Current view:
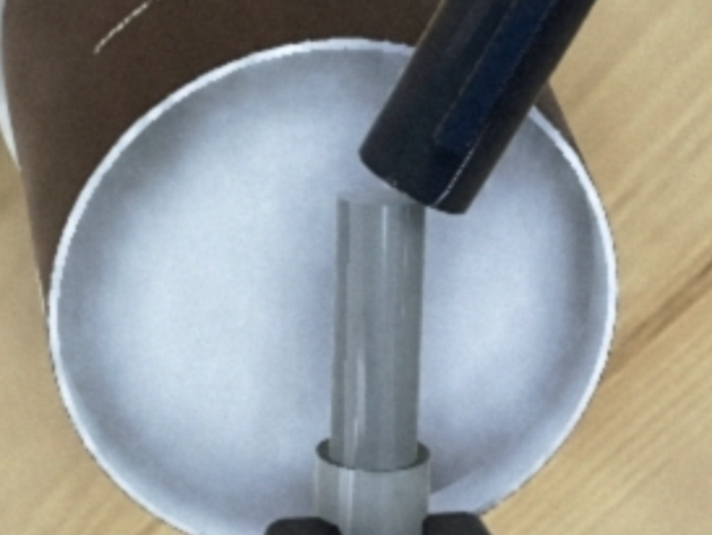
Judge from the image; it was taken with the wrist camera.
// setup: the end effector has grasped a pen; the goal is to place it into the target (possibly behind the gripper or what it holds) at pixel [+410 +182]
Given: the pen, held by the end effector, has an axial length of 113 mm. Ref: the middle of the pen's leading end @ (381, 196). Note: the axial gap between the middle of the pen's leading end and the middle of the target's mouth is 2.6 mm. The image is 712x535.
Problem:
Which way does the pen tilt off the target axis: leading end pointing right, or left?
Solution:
left

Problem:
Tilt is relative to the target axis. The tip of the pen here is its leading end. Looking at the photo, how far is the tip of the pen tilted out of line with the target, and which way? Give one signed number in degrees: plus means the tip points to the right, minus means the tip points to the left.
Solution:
-28°

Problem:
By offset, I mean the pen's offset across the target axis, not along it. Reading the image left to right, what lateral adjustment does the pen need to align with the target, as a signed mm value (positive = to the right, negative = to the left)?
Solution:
+1.8 mm

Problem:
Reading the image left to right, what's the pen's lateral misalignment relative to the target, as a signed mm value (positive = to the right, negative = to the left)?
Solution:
-1.8 mm
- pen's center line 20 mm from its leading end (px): (375, 389)
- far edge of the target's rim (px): (416, 172)
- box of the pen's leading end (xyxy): [336, 188, 426, 205]
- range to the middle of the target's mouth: 16.2 cm
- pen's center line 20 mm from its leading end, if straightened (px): (284, 360)
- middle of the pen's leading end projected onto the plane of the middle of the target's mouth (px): (394, 173)
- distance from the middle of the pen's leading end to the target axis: 1.8 mm
